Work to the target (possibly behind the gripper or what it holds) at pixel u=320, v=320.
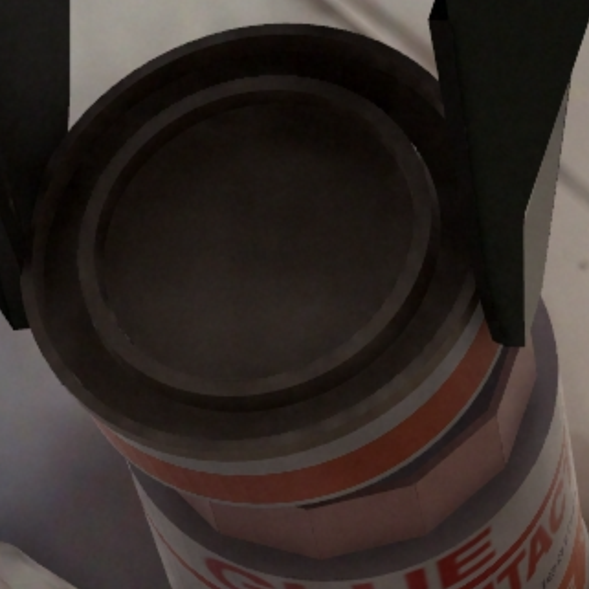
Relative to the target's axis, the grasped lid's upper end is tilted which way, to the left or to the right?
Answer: left

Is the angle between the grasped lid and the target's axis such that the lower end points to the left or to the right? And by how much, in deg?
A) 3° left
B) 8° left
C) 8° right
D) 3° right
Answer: C

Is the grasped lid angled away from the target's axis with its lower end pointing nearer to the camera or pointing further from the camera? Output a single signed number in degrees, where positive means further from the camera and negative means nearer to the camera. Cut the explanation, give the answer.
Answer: -3

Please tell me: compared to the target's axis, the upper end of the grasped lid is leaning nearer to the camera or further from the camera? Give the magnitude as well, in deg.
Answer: 3° further

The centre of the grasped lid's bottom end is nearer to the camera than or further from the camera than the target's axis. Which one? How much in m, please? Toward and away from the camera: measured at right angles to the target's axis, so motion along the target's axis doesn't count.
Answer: 0.002 m further

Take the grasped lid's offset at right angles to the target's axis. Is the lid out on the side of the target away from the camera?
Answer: Yes

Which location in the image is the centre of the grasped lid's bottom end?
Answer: (288, 299)

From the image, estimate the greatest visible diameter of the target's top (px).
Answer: 412

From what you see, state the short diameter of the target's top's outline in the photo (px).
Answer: 358

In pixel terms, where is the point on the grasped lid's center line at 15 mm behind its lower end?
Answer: (261, 249)

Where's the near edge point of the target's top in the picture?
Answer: (365, 502)

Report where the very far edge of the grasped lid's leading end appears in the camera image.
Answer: (244, 110)

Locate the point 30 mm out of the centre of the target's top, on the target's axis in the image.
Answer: (296, 223)

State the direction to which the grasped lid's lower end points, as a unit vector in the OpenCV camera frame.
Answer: [0.28, 0.47, 0.84]

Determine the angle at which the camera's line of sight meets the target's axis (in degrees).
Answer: 28

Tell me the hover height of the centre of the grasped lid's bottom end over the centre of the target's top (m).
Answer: 0.006

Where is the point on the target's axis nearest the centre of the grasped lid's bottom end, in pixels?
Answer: (315, 302)

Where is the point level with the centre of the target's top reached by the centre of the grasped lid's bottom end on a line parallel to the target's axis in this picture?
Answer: (293, 317)

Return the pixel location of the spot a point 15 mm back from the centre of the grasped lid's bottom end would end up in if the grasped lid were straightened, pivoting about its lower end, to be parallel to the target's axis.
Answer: (276, 250)
